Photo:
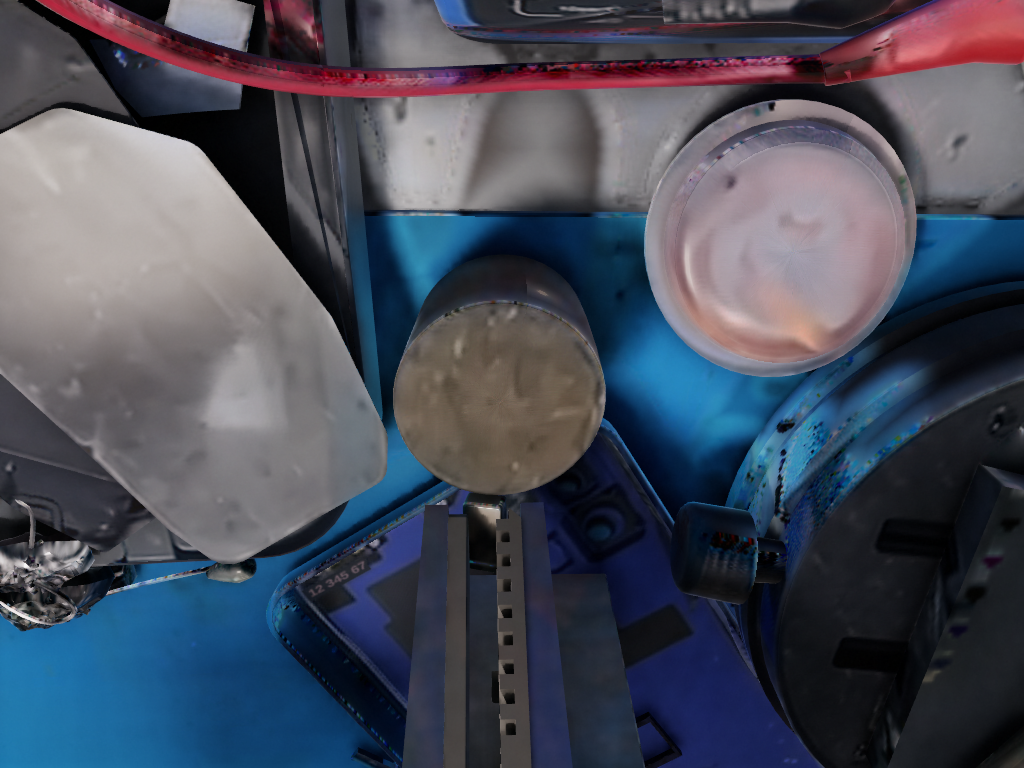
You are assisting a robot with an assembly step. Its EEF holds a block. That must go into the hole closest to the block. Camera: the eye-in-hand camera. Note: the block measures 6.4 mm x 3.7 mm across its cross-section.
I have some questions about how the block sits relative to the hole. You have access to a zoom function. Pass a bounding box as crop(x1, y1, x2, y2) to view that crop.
crop(280, 460, 580, 760)
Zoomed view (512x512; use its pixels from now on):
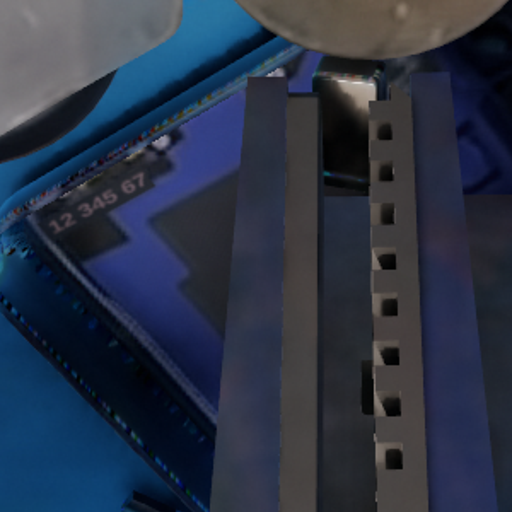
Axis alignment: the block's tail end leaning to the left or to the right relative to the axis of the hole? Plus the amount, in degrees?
0°
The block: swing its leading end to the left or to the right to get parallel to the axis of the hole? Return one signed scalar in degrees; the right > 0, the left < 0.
0
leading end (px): (351, 180)
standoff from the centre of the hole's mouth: 24.3 mm
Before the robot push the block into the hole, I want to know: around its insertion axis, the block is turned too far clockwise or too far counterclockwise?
Too far clockwise
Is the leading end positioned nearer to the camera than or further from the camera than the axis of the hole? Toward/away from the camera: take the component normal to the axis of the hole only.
further
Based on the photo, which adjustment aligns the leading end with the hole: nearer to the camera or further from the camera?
nearer
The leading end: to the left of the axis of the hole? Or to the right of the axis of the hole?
left
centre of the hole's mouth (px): (412, 386)
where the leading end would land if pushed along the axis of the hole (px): (353, 376)
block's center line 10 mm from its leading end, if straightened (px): (349, 91)
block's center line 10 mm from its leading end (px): (350, 91)
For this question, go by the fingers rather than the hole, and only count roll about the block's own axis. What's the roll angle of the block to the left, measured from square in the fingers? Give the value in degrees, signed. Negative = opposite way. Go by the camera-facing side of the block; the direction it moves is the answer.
13
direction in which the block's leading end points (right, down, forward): [-0.01, 0.92, 0.40]
